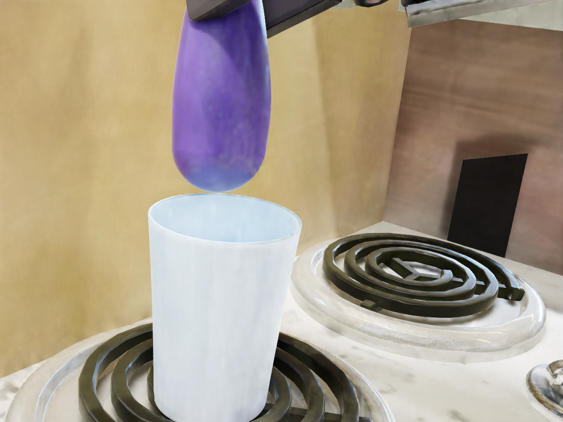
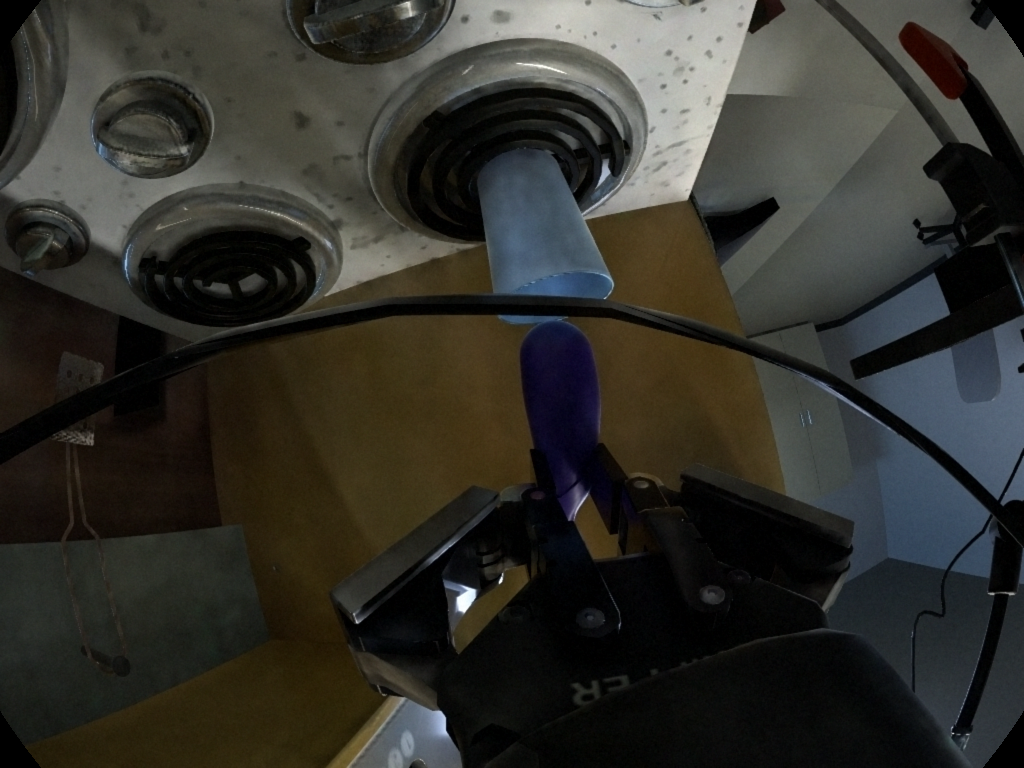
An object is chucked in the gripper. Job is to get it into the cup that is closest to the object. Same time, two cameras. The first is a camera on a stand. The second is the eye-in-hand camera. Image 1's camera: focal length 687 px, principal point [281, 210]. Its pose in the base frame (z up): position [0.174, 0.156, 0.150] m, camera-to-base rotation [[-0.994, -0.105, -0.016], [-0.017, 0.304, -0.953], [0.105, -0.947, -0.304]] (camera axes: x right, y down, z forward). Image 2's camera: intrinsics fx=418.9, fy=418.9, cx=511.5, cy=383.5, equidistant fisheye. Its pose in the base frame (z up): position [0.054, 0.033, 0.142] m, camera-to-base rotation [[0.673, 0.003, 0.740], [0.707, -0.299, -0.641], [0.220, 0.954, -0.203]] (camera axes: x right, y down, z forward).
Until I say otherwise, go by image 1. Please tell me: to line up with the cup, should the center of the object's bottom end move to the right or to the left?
right
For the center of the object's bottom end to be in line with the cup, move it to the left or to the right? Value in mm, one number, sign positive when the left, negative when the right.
-3.6
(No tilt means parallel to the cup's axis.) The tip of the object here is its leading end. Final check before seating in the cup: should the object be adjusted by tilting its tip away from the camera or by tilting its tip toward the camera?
It should be adjusted by tilting its tip 11° away from the camera.
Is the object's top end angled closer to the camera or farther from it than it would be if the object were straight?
It's angled farther from the camera.
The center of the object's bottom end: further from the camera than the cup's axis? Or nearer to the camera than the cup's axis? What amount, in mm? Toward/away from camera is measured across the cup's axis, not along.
7.9 mm further
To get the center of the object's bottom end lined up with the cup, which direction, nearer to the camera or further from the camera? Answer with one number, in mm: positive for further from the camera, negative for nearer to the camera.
-7.9
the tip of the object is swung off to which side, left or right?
right
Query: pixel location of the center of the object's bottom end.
[216, 192]
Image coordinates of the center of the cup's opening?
[226, 215]
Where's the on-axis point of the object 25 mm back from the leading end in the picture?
[219, 114]
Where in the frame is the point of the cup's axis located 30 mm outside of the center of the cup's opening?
[234, 122]
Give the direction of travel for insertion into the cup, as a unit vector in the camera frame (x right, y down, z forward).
[-0.11, 0.95, 0.30]
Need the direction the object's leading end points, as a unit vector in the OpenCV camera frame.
[-0.04, 0.99, 0.11]
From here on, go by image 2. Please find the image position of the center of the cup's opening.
[555, 300]
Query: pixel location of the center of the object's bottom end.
[550, 320]
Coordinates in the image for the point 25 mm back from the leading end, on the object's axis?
[558, 380]
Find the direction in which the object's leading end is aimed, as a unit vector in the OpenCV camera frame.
[-0.12, -0.99, 0.03]
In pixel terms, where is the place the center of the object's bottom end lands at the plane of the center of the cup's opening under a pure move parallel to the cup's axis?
[547, 309]
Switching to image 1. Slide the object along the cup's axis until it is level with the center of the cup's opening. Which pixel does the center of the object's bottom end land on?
[215, 207]
